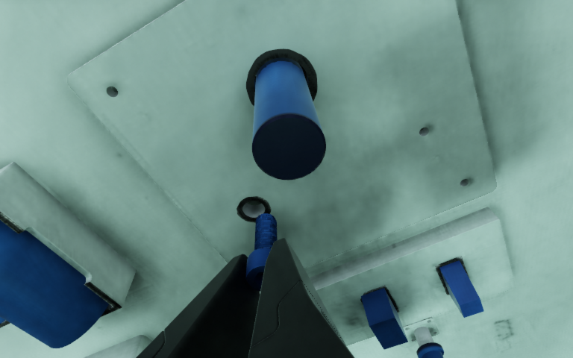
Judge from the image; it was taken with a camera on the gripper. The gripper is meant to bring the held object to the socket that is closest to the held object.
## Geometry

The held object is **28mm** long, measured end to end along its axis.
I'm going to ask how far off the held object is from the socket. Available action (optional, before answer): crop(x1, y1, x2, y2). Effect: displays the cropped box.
crop(220, 190, 320, 290)
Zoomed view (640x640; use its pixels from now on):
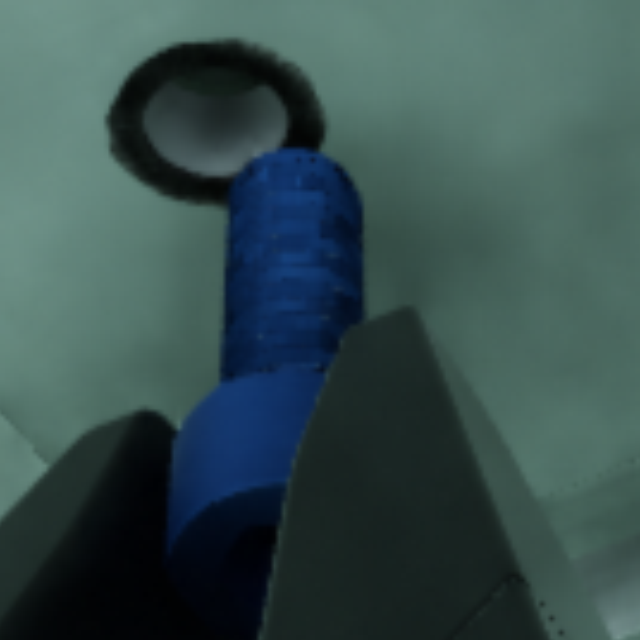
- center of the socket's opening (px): (215, 126)
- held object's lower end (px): (295, 200)
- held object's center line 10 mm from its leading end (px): (294, 318)
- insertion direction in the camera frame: [-0.06, -0.54, 0.84]
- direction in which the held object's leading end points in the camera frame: [-0.04, -0.55, 0.83]
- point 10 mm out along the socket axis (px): (212, 236)
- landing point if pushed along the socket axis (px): (294, 151)
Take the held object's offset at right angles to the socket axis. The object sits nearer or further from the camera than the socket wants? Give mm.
Further, 2 mm.
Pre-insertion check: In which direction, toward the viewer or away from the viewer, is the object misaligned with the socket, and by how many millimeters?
Away from the viewer, 2 mm
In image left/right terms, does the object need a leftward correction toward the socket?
Yes
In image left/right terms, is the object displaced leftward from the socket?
No
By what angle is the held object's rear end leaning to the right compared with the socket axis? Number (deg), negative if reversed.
-1
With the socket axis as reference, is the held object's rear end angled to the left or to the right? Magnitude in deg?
1 degree left
